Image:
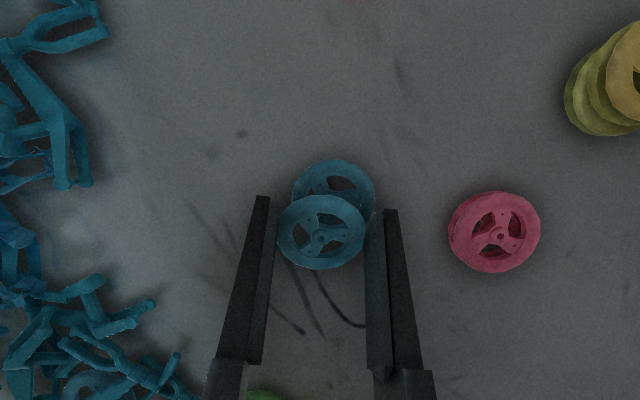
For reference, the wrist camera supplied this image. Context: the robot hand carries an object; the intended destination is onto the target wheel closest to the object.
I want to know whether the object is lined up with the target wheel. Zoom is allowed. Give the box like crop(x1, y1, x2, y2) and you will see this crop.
crop(210, 110, 440, 340)
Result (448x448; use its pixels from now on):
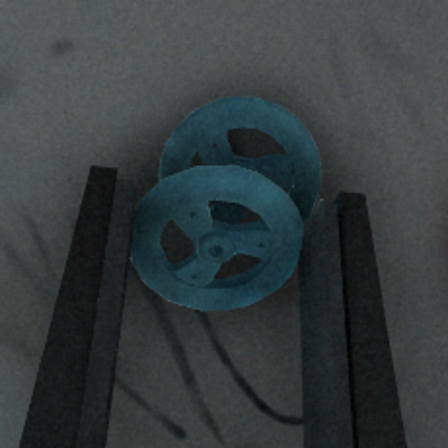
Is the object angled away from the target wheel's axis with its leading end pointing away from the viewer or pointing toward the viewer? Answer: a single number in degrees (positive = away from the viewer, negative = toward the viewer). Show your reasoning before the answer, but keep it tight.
If it were straight, the object would be seen about 20° from end-on
It's seen about 38° from end-on
Its tail end leans 38 - 20 = 18° away from the viewer, so its leading end points toward the viewer
Answer: -18
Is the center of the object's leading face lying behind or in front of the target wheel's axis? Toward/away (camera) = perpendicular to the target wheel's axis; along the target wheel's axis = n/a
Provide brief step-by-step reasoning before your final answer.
Leading end at [215, 233], target wheel at [241, 181]
Gap along the axis ≈ 6.6 mm
Pushed straight on, it lands at [214, 221]
Its miss has a component of 36.9 px away from the viewer
Scale that way ≈ 5.13 px/mm
Offset = 36.9 / 5.13 = 7.2 mm
Answer: behind
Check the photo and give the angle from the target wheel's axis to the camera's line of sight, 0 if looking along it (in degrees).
16°
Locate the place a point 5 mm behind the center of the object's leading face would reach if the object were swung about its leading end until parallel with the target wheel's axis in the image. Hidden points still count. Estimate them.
[215, 243]
